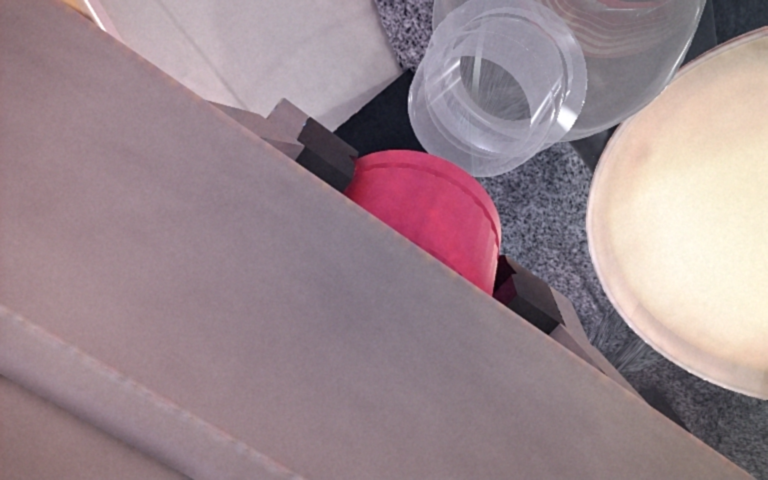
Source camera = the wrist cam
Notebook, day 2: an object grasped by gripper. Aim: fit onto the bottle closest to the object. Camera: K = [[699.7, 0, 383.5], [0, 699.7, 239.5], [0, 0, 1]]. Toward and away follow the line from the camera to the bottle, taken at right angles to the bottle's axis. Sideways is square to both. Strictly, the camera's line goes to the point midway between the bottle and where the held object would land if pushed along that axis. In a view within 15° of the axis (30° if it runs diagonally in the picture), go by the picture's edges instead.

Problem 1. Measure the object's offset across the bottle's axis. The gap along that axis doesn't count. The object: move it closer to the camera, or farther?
Closer

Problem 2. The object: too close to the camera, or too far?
Too far

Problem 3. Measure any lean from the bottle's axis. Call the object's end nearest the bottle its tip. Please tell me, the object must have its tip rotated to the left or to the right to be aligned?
To the right.

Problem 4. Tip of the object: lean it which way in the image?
Right
